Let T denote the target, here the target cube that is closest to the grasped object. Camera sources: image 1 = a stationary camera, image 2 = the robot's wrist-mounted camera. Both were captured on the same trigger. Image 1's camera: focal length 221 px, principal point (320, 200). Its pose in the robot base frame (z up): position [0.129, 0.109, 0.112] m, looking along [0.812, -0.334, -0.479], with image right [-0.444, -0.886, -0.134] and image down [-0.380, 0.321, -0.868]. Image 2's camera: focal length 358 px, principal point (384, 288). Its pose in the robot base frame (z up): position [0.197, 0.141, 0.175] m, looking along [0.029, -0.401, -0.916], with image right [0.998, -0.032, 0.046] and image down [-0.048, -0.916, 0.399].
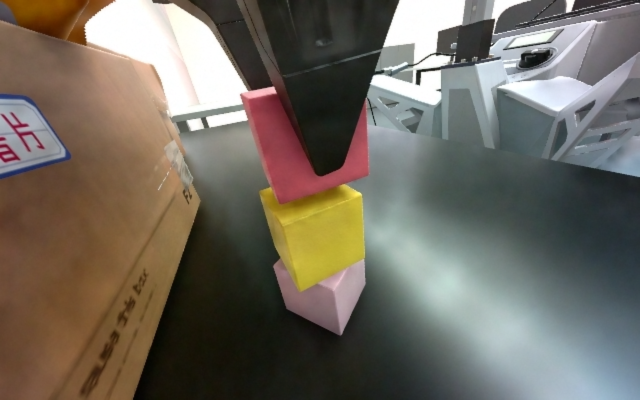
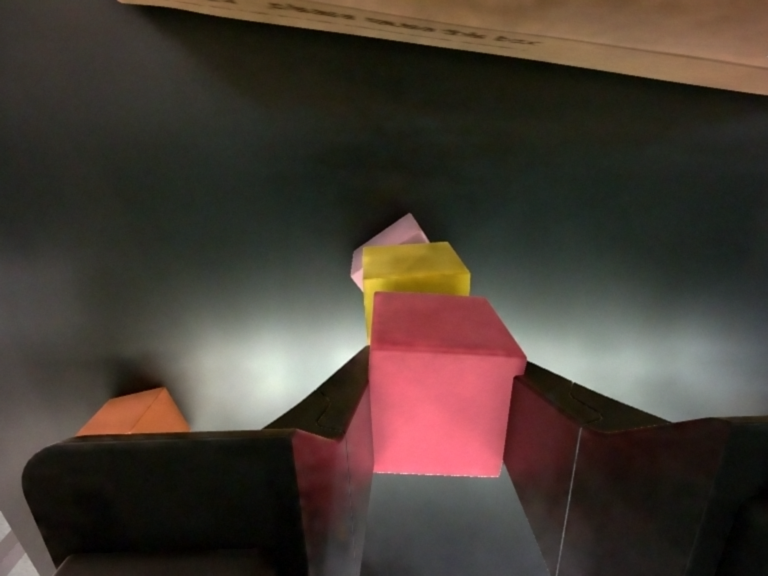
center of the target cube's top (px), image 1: (306, 191)
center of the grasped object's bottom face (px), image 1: (311, 174)
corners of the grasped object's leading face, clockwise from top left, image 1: (264, 172), (333, 152), (370, 177), (279, 207)
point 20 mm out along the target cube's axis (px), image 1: (297, 146)
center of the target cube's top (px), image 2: (417, 323)
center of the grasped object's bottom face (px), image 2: (423, 343)
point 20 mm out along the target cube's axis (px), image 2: (426, 357)
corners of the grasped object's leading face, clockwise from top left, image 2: (372, 288), (487, 295), (468, 392), (366, 386)
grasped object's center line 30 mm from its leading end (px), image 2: (436, 405)
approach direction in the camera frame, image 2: [-0.05, -0.40, 0.92]
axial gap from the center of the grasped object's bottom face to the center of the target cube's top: 6 mm
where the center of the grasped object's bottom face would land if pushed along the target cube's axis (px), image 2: (421, 333)
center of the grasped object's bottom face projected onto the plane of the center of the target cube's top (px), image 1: (313, 187)
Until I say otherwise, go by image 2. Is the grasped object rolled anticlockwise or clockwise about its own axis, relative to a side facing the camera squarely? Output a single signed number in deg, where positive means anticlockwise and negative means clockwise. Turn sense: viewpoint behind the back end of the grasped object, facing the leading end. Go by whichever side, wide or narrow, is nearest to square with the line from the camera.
-17
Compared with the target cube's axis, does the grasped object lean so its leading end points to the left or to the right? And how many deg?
right, 2 degrees
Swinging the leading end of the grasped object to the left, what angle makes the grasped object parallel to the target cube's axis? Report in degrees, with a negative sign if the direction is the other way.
2
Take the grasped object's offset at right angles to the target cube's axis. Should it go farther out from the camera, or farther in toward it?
Farther in toward the camera, 4 mm.
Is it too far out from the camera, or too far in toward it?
Too far out from the camera, 4 mm.
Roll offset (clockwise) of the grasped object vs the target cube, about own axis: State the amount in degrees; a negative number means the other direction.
7
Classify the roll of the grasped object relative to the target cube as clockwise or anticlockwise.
clockwise
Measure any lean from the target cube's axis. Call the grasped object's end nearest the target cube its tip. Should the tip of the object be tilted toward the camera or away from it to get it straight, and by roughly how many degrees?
Toward the camera, 3°
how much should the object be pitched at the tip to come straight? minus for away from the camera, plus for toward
+3°
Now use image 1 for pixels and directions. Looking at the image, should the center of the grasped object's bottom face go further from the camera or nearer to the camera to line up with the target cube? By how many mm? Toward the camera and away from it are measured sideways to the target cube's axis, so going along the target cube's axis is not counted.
nearer, 3 mm
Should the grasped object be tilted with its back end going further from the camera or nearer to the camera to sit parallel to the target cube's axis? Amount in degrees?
further, 3 degrees
